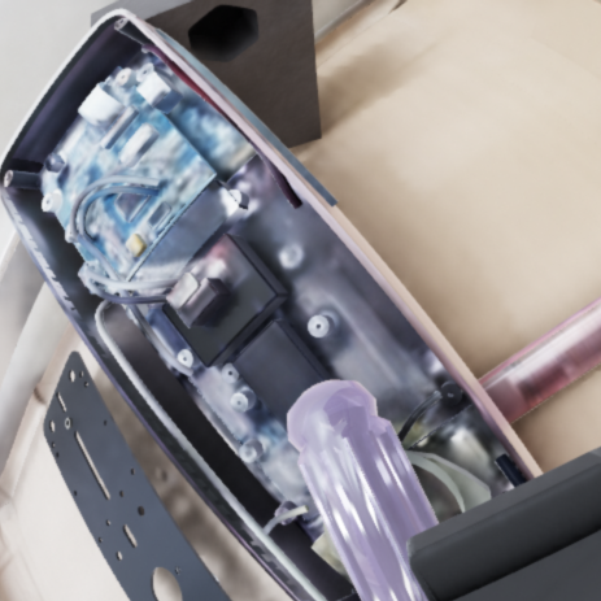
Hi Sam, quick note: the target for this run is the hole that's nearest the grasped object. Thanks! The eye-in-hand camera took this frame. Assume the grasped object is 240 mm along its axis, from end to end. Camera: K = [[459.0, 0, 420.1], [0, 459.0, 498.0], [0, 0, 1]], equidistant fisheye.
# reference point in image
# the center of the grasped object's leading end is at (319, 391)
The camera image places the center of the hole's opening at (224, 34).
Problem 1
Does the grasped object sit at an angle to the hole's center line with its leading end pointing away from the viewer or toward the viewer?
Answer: Away

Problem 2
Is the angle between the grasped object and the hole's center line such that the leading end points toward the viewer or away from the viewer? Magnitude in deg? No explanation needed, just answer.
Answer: 2° away

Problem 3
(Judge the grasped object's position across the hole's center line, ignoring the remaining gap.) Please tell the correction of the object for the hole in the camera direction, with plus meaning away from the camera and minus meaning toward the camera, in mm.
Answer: -7 mm

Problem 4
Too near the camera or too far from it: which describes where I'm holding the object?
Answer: Too far from it.
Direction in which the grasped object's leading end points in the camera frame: [-0.43, -0.90, 0.04]
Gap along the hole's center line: 162 mm
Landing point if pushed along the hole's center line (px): (188, 64)
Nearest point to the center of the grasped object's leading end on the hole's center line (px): (385, 350)
